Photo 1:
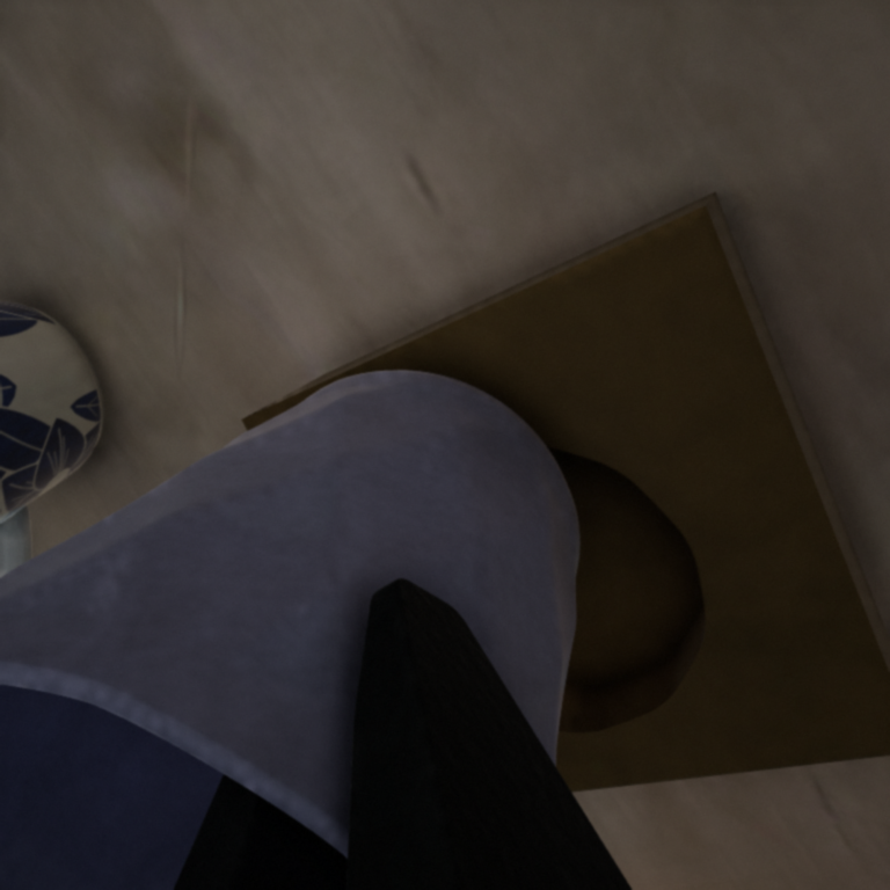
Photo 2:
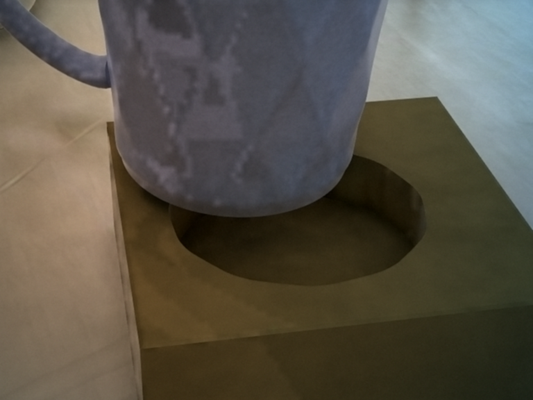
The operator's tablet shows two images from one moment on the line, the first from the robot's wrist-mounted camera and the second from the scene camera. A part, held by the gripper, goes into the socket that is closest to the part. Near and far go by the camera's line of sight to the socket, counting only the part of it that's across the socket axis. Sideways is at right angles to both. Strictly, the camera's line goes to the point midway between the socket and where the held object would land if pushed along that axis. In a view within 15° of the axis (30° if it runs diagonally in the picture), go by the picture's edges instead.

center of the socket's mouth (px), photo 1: (532, 596)
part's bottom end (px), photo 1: (419, 517)
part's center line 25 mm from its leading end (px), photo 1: (378, 582)
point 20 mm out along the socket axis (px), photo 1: (507, 648)
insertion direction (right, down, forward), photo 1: [0.35, -0.35, 0.87]
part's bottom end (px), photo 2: (234, 148)
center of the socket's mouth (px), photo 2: (297, 208)
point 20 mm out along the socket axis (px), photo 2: (299, 147)
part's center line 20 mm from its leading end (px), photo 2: (237, 90)
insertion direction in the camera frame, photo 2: [-0.01, 0.85, 0.53]
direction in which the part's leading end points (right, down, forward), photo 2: [-0.06, 0.80, 0.59]
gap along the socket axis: 5.7 mm
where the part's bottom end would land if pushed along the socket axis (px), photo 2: (234, 164)
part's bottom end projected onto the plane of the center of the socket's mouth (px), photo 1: (429, 507)
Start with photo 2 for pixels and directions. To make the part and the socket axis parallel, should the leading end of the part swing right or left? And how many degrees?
3 degrees right
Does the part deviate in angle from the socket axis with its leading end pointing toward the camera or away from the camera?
away
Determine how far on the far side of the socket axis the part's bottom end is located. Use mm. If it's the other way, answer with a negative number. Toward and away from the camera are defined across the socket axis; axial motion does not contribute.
24.1
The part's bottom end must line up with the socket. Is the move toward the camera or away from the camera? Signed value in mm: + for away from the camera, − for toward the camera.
-24.1
